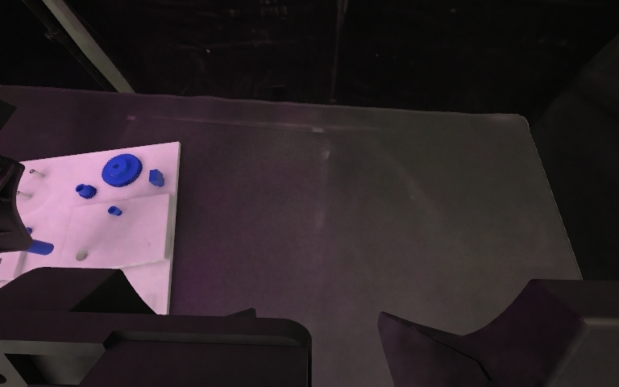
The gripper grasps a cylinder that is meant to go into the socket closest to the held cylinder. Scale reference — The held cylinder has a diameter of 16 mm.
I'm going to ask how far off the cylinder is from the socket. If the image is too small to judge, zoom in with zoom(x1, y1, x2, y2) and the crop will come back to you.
zoom(0, 200, 100, 300)
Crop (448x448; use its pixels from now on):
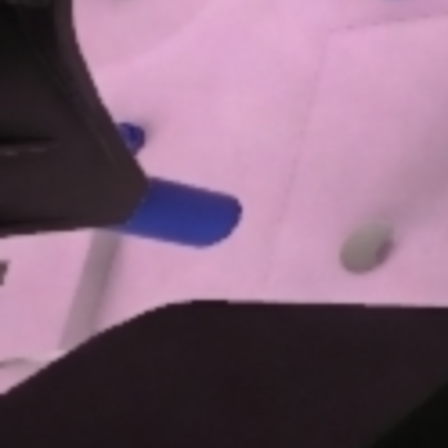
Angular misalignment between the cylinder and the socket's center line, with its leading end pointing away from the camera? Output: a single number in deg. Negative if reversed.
3
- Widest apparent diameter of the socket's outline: 63 px
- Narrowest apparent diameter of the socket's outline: 43 px
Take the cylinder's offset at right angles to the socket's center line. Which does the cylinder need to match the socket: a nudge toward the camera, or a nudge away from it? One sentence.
It needs a nudge toward the camera.
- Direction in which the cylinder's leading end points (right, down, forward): [-0.05, 0.40, 0.92]
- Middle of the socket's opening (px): (367, 246)
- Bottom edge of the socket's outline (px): (352, 272)
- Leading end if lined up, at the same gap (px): (250, 221)
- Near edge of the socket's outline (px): (391, 251)
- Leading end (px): (212, 220)
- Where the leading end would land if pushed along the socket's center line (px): (333, 245)
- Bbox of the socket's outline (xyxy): [339, 220, 394, 272]
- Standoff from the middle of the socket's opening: 40.3 mm
